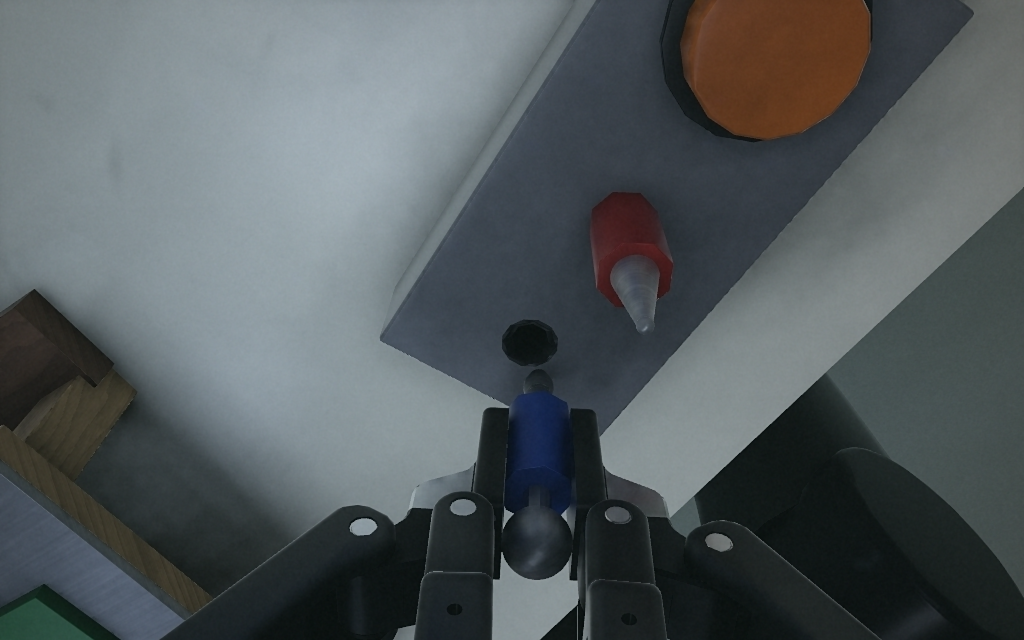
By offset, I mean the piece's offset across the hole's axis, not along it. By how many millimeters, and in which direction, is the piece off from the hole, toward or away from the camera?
8.5 mm away from the camera

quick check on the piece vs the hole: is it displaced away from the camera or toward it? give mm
away from the camera, 8.5 mm

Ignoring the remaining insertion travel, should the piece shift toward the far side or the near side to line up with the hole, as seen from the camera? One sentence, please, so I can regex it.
It should shift toward the near side.

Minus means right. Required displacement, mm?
2.5 mm

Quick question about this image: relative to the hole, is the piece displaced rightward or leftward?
It's displaced rightward.
